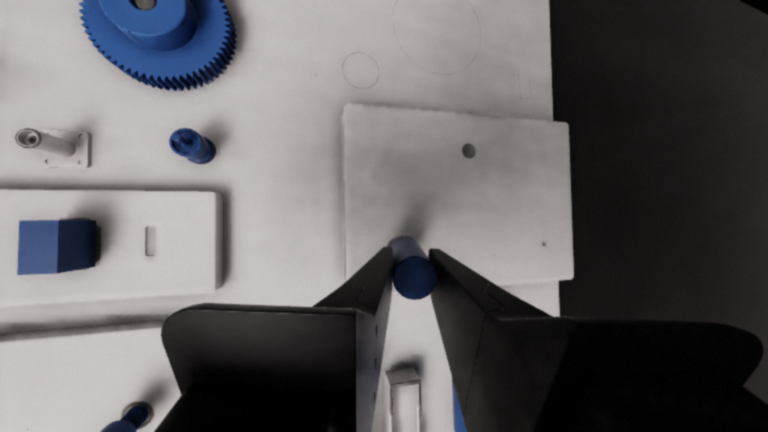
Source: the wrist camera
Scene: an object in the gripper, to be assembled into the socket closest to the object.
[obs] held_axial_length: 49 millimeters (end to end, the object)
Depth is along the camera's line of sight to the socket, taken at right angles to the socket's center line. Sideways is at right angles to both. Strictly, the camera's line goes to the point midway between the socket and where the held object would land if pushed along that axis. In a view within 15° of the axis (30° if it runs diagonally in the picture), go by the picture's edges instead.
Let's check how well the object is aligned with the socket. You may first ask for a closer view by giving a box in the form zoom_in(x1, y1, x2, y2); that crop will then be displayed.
zoom_in(370, 190, 510, 330)
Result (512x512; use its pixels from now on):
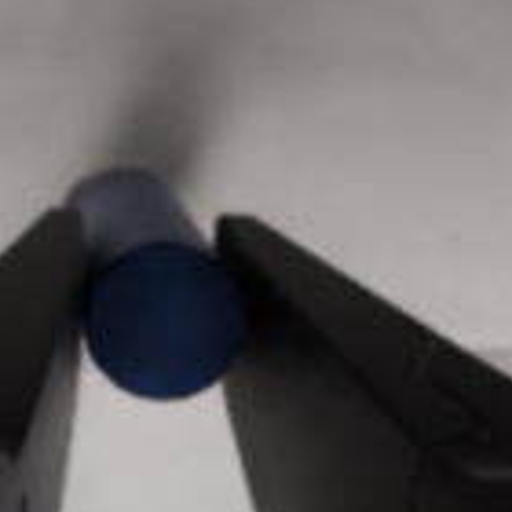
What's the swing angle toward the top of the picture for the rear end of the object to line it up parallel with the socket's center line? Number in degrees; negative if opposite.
10
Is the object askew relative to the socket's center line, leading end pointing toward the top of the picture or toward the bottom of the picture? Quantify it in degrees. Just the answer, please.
up, 10 deg
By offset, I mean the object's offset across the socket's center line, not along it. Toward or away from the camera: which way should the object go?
Toward the camera
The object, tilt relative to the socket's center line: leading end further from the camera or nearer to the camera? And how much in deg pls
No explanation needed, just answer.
further, 10 deg
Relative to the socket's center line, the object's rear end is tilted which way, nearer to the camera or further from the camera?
nearer
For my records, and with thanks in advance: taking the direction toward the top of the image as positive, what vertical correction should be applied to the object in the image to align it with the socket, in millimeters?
-1.1 mm
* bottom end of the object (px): (128, 219)
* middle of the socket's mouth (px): (114, 221)
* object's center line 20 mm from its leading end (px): (140, 251)
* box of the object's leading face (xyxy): [75, 166, 181, 271]
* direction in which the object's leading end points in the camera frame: [0.01, -0.07, 1.00]
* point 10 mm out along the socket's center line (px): (133, 229)
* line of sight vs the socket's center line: 17 deg
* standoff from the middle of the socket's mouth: 2.6 mm
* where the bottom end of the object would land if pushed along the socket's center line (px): (123, 217)
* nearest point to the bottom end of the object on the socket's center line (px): (118, 223)
